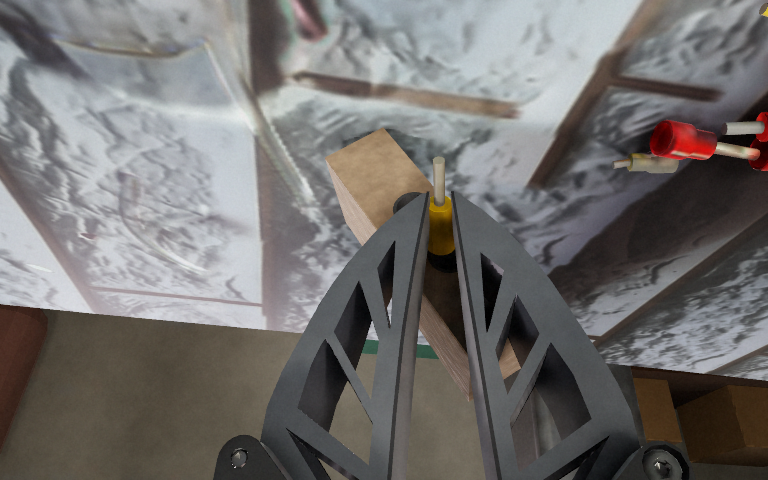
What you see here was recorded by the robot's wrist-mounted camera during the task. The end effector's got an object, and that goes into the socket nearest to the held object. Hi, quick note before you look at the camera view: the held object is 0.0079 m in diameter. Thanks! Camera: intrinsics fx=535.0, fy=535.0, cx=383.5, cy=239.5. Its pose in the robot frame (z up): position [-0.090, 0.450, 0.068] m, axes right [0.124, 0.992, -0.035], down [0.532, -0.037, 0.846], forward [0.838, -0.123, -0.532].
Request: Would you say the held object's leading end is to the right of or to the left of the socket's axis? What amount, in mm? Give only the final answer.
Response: Left, 1.9 mm

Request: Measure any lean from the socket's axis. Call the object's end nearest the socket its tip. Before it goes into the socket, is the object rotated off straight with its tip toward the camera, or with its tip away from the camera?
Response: It's rotated with its tip toward the camera.

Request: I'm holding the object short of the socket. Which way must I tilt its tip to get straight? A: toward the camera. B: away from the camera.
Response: B

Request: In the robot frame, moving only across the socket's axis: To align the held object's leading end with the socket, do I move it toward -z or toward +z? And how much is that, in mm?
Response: +z, 1.5 mm

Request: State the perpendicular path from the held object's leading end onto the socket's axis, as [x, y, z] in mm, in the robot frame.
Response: [0.0, 1.9, 1.5]

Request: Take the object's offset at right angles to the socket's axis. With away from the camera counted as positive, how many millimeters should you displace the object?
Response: -1.6 mm

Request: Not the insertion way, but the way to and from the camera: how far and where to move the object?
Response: 1.6 mm closer to the camera

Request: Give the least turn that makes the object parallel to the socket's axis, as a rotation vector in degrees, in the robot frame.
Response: [0, 9, 0]

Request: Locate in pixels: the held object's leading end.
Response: (441, 243)

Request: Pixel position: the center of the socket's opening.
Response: (449, 253)

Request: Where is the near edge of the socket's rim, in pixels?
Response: (450, 269)

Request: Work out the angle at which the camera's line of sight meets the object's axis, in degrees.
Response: 41°

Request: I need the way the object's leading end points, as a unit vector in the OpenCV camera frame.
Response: [0.11, 0.66, 0.74]

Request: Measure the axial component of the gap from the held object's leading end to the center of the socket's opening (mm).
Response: 2.3 mm

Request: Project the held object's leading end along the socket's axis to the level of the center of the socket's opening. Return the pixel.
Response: (441, 248)
